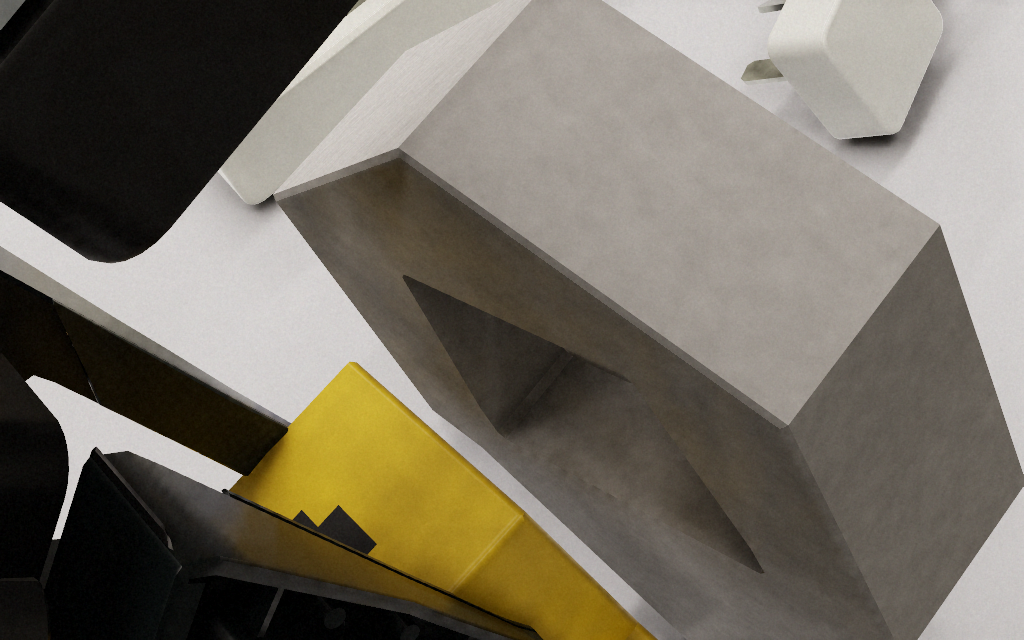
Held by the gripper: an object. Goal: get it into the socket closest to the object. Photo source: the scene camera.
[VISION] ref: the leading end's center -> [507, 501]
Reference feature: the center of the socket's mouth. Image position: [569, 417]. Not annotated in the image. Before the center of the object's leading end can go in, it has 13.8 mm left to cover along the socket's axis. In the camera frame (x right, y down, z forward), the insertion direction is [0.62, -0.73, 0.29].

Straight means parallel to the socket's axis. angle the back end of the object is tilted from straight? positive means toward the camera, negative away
-11°

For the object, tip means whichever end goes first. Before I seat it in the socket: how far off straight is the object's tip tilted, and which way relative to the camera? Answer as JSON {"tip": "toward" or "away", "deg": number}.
{"tip": "toward", "deg": 11}

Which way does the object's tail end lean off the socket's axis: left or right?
left

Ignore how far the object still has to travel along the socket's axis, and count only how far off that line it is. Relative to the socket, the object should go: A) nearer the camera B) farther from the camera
A

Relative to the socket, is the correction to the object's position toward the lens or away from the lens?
Toward the lens

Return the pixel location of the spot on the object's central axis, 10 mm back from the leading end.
[459, 553]

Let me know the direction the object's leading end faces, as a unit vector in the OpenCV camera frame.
[0.68, -0.73, 0.10]

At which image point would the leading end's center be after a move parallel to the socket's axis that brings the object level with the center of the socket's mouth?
[565, 429]

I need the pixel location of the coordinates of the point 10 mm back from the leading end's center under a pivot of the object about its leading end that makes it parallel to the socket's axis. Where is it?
[463, 555]
